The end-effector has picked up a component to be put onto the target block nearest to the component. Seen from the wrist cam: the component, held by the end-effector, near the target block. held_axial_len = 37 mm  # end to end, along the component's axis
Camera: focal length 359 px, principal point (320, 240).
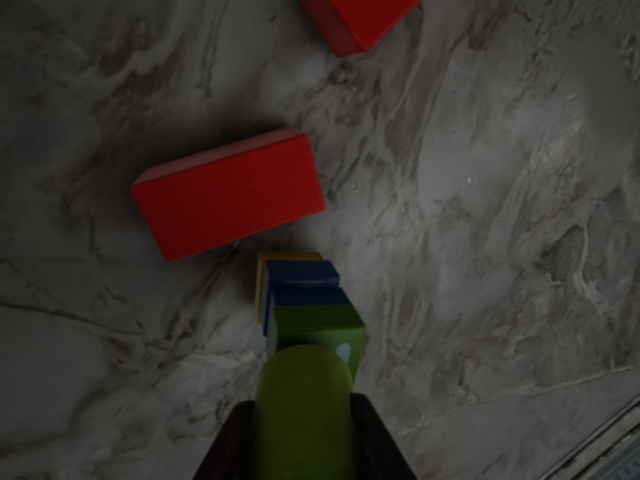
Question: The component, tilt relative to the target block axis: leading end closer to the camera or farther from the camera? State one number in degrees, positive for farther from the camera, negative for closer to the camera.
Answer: 3
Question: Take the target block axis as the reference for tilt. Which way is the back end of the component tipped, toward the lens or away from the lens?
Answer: Toward the lens
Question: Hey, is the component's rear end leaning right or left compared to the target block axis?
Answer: Left
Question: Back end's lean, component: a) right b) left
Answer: b
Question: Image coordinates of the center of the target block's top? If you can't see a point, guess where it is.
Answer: (319, 365)
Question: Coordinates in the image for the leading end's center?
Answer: (304, 380)
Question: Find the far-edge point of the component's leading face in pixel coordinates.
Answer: (315, 414)
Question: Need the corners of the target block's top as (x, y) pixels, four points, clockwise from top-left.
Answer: (278, 330), (367, 325), (353, 396), (271, 405)
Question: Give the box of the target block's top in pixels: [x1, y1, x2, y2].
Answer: [271, 325, 367, 405]
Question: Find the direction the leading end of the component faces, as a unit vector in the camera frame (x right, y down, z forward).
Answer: [-0.05, -0.37, 0.93]
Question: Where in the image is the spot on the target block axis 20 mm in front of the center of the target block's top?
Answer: (337, 416)
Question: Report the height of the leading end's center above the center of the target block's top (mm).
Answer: 5
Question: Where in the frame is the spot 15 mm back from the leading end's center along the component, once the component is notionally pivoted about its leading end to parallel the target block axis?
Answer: (316, 421)
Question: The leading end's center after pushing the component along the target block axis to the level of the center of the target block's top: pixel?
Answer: (301, 369)
